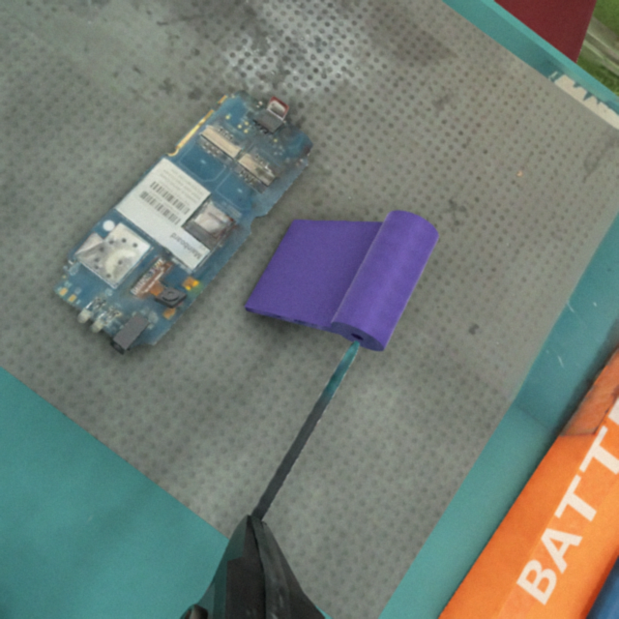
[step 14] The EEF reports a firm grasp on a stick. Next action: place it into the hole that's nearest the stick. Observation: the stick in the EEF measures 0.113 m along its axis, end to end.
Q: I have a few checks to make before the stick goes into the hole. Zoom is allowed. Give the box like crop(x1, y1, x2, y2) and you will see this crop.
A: crop(280, 320, 400, 440)
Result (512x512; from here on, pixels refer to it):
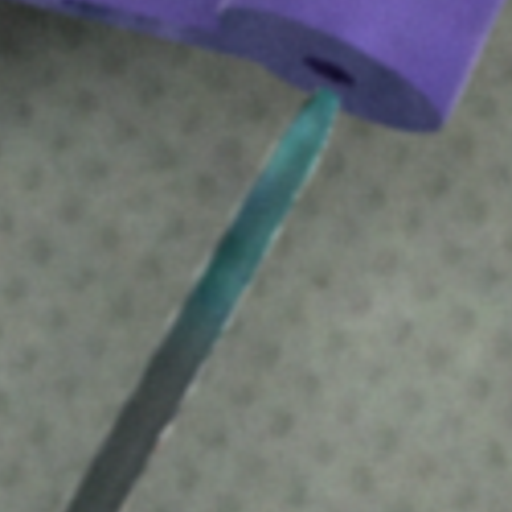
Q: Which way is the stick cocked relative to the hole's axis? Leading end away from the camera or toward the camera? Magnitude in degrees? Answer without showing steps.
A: Away, 4.5°
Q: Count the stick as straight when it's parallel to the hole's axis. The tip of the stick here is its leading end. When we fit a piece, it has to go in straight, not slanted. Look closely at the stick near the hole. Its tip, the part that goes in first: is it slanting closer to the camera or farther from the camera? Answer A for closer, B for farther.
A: B
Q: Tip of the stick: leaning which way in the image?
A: Right
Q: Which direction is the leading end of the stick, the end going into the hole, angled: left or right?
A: right
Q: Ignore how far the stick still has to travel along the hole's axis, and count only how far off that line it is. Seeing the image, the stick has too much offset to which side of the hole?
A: The right
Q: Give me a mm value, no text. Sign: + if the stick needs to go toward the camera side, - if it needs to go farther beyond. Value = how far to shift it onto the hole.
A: -3.8
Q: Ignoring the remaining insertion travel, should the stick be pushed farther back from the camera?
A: Yes.
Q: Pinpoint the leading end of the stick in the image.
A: (328, 94)
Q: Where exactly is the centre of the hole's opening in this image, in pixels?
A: (329, 71)
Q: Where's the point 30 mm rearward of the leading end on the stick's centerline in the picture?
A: (130, 442)
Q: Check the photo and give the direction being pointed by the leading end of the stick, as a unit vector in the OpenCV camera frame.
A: [0.50, -0.80, 0.33]
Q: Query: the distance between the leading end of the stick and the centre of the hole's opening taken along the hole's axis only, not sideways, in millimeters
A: 2.6 mm
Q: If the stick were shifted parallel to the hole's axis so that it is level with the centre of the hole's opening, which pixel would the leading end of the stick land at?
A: (343, 64)
